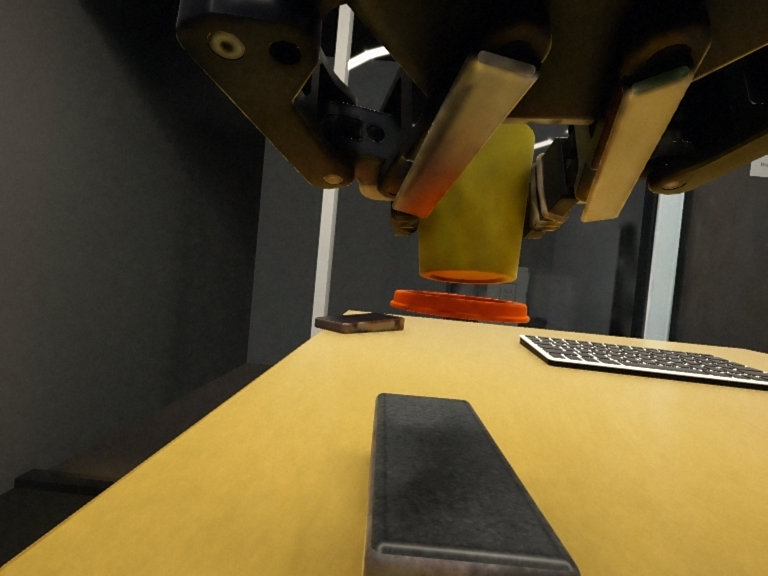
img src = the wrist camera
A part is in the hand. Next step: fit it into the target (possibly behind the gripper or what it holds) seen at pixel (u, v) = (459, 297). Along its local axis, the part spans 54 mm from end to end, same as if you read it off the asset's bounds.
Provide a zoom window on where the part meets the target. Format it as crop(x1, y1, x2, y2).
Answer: crop(310, 130, 530, 350)
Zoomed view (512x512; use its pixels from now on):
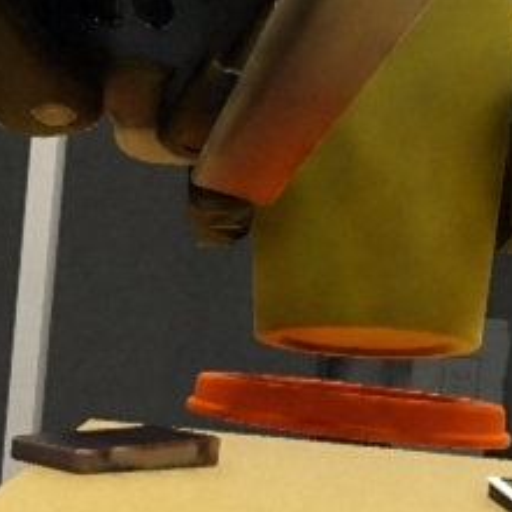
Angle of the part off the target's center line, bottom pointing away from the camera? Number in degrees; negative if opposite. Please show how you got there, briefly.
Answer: If it were straight, the part would be seen about 91° from end-on
It's seen about 98° from end-on
Its top leans 98 - 91 = 7° further from the camera, so its bottom points nearer to the camera
Final answer: -7
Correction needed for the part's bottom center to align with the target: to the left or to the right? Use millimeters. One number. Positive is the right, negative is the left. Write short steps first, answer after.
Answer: Bottom at [364, 344], target at [348, 389]
Gap along the axis ≈ 7.5 mm
Pushed straight in, it lands at [359, 390]
Its miss has a component of 11.8 px to the right
Scale that way ≈ 6.2 px/mm
Offset = 11.8 / 6.2 = 1.9 mm
Final answer: -1.9
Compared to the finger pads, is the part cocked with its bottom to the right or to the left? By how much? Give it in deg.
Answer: Left, 3 deg
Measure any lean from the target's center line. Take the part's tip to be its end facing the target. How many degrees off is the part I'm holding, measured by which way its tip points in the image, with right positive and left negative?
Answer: 3°
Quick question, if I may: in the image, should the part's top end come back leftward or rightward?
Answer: It should come back 3° rightward.
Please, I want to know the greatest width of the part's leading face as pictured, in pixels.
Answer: 228 px
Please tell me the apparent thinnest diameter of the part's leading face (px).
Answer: 32 px
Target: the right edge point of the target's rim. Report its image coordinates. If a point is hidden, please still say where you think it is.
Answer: [473, 402]
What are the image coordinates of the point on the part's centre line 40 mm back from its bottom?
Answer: [377, 109]
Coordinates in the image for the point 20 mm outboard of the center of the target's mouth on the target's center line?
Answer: [360, 267]
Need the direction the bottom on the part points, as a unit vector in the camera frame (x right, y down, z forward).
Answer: [-0.08, 0.99, -0.11]
